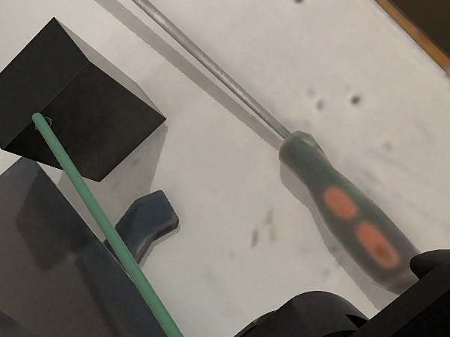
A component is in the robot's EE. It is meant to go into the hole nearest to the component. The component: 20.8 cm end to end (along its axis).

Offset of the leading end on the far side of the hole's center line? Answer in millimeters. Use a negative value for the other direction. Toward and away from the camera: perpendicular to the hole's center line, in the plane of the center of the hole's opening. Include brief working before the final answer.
Leading end at (37, 116), hole at (43, 124)
Gap along the axis ≈ 2.1 mm
Pushed straight in, it lands at (34, 113)
Its miss has a component of 13.3 px to the near side
Scale that way ≈ 1.36 px/mm
Offset = 13.3 / 1.36 = 9.8 mm
Final answer: -9.8
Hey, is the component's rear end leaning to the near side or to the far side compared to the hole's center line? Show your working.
If it were straight, the component would be seen about 52° from end-on
It's seen about 42° from end-on
Its rear end leans 52 - 42 = 10° to the near side, so its leading end points to the far side
Final answer: near side
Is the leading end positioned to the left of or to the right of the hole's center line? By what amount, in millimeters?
left, 0.6 mm
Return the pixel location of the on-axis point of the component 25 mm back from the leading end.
(58, 151)
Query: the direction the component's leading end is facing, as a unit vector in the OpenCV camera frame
[-0.52, -0.64, 0.57]
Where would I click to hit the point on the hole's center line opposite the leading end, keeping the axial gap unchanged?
(45, 127)
